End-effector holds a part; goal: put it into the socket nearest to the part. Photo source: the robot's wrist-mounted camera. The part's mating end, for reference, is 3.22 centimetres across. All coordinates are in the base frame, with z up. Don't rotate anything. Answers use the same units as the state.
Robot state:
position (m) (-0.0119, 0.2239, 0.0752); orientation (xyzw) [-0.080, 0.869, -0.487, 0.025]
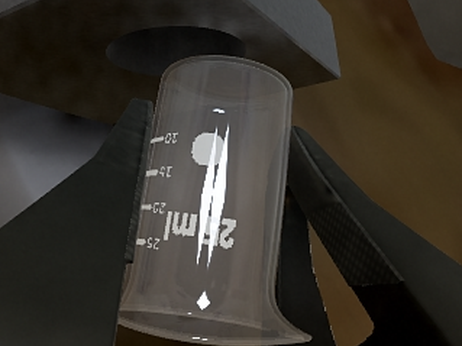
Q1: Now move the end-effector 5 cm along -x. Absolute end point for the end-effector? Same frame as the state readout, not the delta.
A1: (-0.0619, 0.2239, 0.0752)
